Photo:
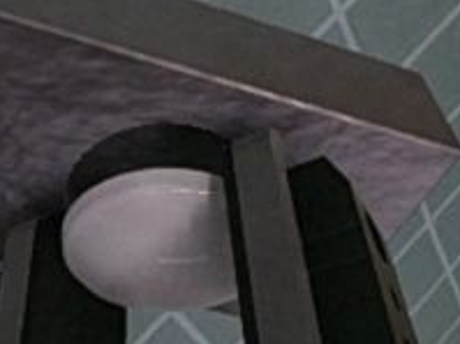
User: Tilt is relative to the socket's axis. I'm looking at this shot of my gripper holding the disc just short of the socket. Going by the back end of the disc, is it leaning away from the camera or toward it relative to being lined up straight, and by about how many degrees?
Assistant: Away from the camera, 6°
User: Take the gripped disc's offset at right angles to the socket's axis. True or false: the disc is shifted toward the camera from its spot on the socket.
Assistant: True
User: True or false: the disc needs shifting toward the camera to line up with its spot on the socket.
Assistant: False
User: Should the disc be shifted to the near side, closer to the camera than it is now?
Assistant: No
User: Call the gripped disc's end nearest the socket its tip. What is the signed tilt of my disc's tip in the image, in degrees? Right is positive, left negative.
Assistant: 2°
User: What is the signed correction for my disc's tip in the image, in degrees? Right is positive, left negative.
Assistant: -2°
